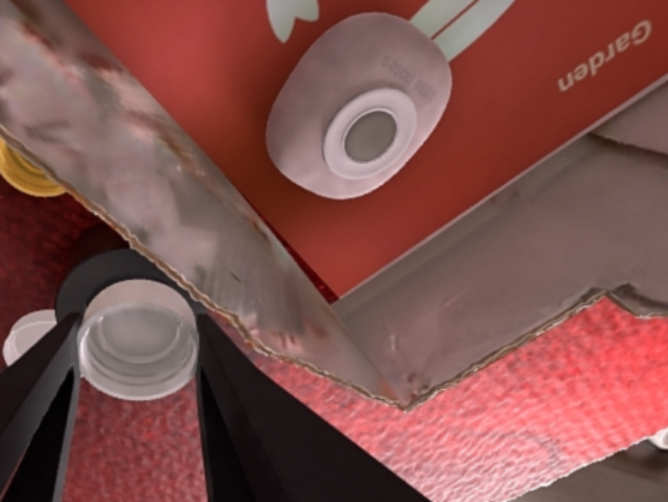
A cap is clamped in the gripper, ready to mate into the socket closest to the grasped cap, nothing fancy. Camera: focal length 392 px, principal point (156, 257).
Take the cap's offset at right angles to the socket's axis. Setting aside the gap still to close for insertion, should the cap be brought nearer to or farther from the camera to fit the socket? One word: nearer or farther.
farther
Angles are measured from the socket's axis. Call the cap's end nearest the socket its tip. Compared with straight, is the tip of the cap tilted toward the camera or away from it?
The tip is tilted 5° away from the camera.
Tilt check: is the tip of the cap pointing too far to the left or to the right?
right
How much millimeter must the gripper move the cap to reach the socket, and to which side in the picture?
2.2 mm to the left
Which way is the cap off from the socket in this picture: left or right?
right
